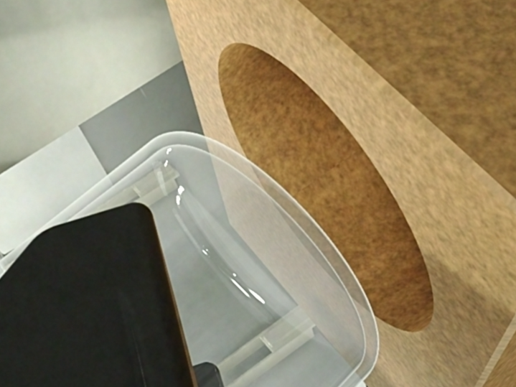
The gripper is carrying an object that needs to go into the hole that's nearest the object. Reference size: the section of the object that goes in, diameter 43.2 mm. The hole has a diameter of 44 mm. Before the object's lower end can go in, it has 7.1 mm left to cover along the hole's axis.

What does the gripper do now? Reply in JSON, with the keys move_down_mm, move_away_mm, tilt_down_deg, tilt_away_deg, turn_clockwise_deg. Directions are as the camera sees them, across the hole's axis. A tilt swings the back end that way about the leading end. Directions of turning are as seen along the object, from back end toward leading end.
{"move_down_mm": -2.2, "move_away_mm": -8.3, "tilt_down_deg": -7, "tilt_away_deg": 6, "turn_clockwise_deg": 0}
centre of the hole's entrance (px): [316, 194]
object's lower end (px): [271, 246]
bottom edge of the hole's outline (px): [413, 332]
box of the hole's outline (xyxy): [218, 43, 432, 331]
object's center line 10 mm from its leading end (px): [220, 294]
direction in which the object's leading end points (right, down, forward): [0.70, -0.64, 0.32]
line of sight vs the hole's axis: 73 degrees
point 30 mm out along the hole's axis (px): [123, 330]
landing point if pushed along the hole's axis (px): [312, 218]
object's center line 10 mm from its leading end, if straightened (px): [213, 288]
